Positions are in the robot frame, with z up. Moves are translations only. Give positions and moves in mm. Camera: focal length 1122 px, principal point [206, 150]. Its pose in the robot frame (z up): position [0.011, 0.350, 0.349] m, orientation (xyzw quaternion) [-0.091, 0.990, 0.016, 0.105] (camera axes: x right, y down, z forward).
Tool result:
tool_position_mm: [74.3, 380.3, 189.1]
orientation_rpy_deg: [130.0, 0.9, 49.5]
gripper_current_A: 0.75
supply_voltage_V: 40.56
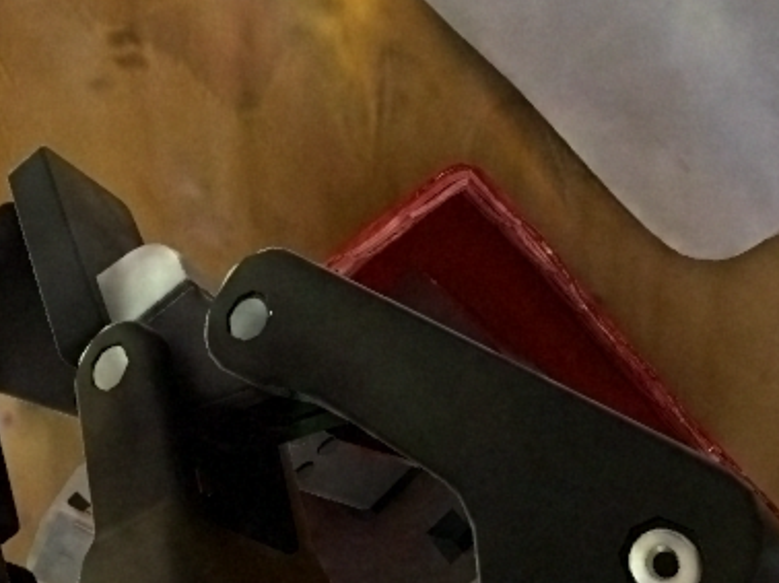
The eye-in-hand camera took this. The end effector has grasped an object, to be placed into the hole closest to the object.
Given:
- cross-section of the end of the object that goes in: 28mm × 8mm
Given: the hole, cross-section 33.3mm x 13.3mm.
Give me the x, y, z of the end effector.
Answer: [74.3, 380.3, 189.1]

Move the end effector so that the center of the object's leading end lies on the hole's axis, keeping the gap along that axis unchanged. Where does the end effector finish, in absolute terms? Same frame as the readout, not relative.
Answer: [76.9, 380.5, 188.1]
